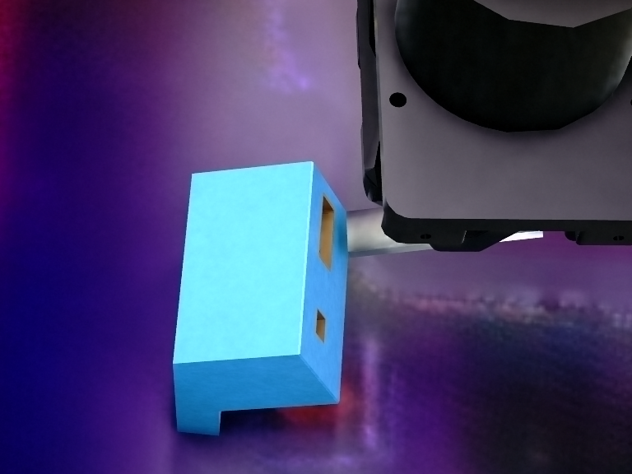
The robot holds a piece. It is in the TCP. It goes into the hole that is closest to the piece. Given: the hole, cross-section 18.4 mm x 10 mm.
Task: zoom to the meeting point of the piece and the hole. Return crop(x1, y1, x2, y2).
crop(270, 170, 420, 320)
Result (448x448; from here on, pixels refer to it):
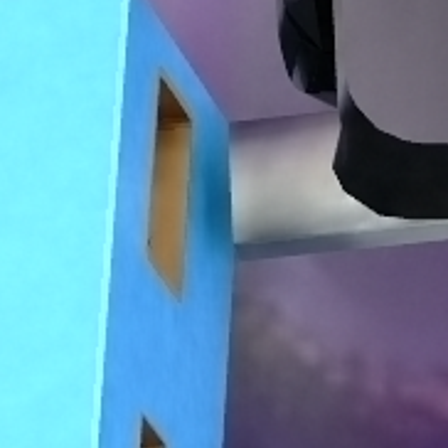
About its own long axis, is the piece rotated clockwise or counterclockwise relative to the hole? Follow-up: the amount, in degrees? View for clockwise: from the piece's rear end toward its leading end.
3° counterclockwise
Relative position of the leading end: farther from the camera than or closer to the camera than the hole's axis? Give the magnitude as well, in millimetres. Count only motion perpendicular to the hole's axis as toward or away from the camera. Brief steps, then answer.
Leading end at (234, 191), hole at (170, 184)
Gap along the axis ≈ 3.5 mm
Pushed straight in, it lands at (200, 195)
Its miss has a component of 28.5 px farther from the camera
Scale that way ≈ 3.14 px/mm
Offset = 28.5 / 3.14 = 9.1 mm
Final answer: 9.1 mm farther
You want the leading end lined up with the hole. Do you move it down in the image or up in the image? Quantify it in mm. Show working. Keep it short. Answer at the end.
Leading end at (234, 191), hole at (170, 184)
Gap along the axis ≈ 3.5 mm
Pushed straight in, it lands at (200, 195)
Its miss has a component of 13.1 px down in the image
Scale that way ≈ 10.55 px/mm
Offset = 13.1 / 10.55 = 1.2 mm
Final answer: 1.2 mm up
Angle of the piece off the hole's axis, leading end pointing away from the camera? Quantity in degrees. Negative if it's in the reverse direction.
-9
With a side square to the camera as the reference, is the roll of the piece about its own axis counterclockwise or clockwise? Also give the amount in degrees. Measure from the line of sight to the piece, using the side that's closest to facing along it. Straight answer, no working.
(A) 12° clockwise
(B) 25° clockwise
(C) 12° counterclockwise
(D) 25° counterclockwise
B
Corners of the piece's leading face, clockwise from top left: (227, 120), (235, 140), (241, 263), (233, 243)
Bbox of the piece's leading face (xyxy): [227, 120, 241, 263]
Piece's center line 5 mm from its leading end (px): (286, 186)
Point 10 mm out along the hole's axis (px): (272, 175)
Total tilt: 9°
